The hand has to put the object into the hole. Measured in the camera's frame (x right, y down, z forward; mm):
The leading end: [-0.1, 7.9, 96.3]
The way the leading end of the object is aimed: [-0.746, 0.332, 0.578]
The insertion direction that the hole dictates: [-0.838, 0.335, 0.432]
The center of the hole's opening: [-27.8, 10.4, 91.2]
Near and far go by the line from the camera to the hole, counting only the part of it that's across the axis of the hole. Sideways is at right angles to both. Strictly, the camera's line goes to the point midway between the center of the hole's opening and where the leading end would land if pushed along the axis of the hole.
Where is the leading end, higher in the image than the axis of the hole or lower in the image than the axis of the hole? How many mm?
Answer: lower, 7.3 mm
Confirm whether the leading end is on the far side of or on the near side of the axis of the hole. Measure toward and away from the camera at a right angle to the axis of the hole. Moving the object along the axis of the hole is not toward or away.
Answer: far side
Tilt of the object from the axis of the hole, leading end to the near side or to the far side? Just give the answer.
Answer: far side
